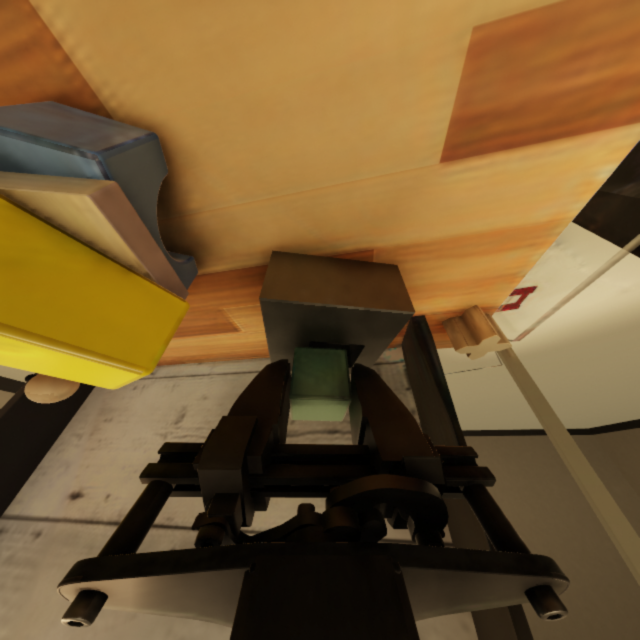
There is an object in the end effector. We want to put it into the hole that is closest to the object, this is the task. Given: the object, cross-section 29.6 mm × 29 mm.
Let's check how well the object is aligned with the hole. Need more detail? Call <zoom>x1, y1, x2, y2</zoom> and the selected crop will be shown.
<zoom>260, 310, 390, 440</zoom>
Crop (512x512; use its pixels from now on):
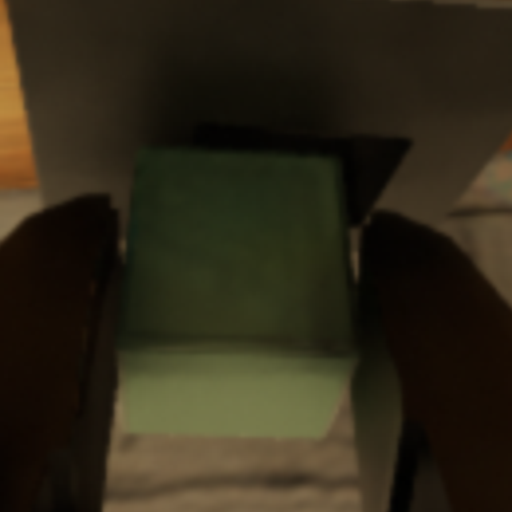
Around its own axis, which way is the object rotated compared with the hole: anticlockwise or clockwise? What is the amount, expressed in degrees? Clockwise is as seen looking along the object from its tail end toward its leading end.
3° anticlockwise
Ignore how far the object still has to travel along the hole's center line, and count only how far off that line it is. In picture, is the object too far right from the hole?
No
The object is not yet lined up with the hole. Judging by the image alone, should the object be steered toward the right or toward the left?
Toward the right
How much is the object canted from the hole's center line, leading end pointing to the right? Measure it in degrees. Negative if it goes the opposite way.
-1
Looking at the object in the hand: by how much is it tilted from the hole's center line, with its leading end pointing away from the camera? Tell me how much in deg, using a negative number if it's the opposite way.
9
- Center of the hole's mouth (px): (287, 181)
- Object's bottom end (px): (232, 203)
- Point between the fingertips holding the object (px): (237, 271)
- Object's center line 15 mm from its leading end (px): (232, 292)
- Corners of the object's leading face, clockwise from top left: (136, 140), (341, 149), (313, 255), (139, 248)
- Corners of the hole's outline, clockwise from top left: (195, 122), (415, 138), (360, 228), (180, 217)
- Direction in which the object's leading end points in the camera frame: [0.00, -0.69, 0.72]
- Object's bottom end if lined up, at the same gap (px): (287, 194)
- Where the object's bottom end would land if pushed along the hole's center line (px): (232, 189)
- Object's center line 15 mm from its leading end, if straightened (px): (231, 298)
